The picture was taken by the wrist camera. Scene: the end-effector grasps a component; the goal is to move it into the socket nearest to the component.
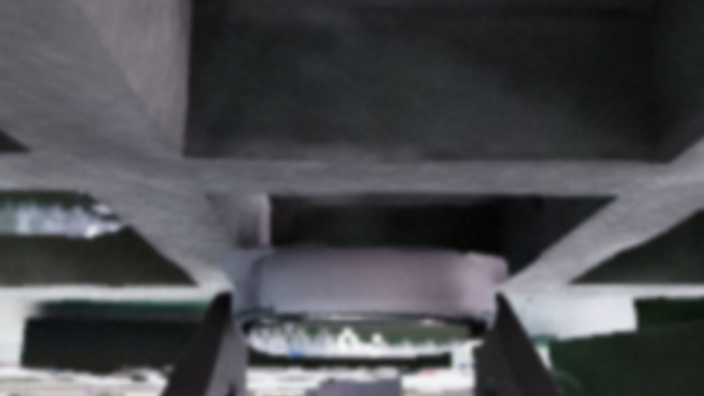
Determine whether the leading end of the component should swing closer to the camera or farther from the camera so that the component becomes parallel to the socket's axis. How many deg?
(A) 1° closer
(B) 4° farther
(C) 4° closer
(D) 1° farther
C
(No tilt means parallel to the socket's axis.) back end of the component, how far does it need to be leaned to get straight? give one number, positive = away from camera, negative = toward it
+4°
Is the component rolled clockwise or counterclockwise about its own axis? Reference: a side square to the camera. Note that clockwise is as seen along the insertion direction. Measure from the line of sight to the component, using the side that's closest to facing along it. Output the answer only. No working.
Clockwise
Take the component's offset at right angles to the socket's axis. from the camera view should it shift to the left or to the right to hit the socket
to the right
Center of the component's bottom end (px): [362, 269]
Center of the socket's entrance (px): [397, 252]
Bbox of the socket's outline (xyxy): [197, 192, 622, 286]
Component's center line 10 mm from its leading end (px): [362, 319]
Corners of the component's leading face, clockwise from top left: [250, 234], [485, 242], [439, 293], [265, 290]
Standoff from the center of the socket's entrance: 3.1 mm
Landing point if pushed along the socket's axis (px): [361, 253]
